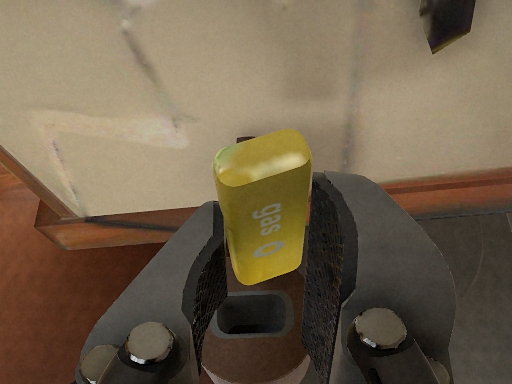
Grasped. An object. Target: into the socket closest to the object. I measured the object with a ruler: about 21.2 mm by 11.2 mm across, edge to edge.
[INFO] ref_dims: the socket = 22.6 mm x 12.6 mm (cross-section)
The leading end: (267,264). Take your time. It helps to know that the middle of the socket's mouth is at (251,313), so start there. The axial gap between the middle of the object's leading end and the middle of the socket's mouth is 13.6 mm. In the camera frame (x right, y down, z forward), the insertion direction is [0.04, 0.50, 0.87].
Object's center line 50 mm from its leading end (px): (262,182)
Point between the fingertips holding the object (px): (267,209)
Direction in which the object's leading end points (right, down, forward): [0.04, 0.50, 0.87]
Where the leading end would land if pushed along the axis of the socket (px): (268,279)
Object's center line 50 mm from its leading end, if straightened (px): (262,182)

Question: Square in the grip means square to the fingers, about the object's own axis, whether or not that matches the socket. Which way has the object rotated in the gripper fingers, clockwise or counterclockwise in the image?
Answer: Counterclockwise

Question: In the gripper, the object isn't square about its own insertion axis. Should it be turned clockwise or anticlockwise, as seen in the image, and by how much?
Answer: clockwise, 21°

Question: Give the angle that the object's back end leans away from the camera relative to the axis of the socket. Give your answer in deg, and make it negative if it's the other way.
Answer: 0

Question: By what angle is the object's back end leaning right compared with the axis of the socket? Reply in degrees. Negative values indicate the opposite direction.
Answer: 0

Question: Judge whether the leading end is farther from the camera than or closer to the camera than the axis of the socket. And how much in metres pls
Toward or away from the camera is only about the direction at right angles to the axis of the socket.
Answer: Farther, 0.0111 m

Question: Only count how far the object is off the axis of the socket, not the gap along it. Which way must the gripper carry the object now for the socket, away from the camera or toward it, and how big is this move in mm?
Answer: Toward the camera, 11.1 mm.

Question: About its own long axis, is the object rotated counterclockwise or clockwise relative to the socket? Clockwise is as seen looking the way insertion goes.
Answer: Counterclockwise

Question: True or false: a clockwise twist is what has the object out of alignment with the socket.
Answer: False
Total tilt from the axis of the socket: 0 degrees
